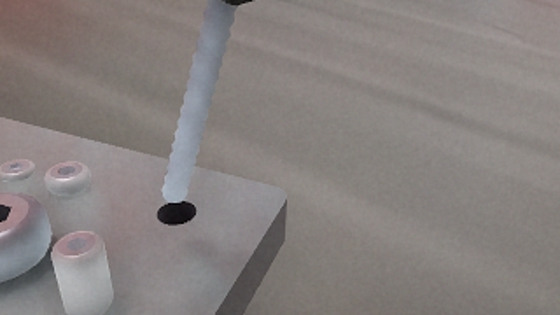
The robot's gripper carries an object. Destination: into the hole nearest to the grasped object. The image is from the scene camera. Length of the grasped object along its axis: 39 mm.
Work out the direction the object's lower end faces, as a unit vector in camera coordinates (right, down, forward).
[-0.35, 0.80, 0.50]
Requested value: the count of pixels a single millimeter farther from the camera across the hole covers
4.0
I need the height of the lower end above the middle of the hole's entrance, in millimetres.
8
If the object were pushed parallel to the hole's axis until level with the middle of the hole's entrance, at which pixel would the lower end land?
(178, 240)
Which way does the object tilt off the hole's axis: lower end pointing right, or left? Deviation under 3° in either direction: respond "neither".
left
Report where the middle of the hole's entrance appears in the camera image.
(176, 212)
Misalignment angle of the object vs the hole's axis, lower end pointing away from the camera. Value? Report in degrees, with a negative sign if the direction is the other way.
7
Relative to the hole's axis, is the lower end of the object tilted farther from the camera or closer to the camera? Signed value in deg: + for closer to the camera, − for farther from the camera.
-7
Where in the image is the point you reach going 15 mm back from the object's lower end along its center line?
(196, 107)
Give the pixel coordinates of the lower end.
(173, 195)
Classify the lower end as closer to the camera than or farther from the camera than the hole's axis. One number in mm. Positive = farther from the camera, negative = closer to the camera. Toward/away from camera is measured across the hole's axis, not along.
-7
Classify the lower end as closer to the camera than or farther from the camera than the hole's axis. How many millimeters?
7 mm closer
